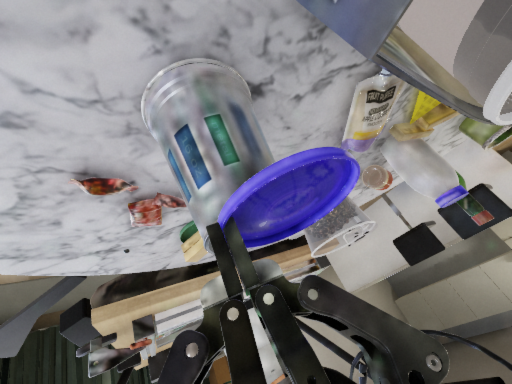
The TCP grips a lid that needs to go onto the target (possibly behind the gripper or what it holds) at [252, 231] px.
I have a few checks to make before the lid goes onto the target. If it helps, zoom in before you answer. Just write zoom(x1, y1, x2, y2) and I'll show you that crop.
zoom(140, 10, 440, 310)
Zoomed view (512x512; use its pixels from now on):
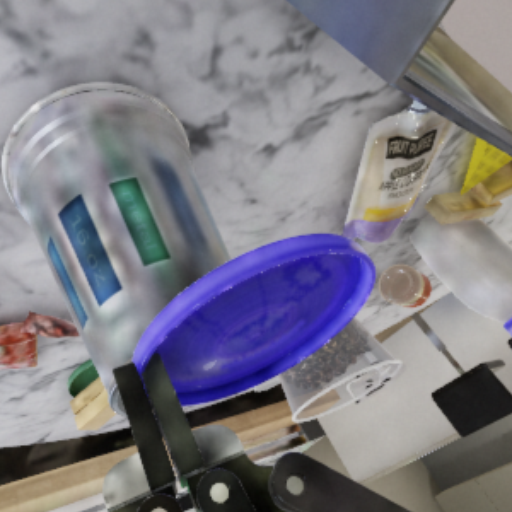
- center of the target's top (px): [192, 377]
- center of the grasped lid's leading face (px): [251, 326]
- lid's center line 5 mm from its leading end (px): [257, 338]
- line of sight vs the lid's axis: 66°
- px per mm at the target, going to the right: 2.5
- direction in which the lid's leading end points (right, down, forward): [-0.39, -0.78, 0.49]
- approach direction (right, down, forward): [-0.39, -0.78, 0.49]
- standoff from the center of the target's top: 1 mm
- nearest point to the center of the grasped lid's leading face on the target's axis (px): [192, 378]
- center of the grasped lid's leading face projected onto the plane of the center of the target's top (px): [250, 324]
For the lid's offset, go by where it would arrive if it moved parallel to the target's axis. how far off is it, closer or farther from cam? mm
closer, 20 mm
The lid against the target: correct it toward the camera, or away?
away
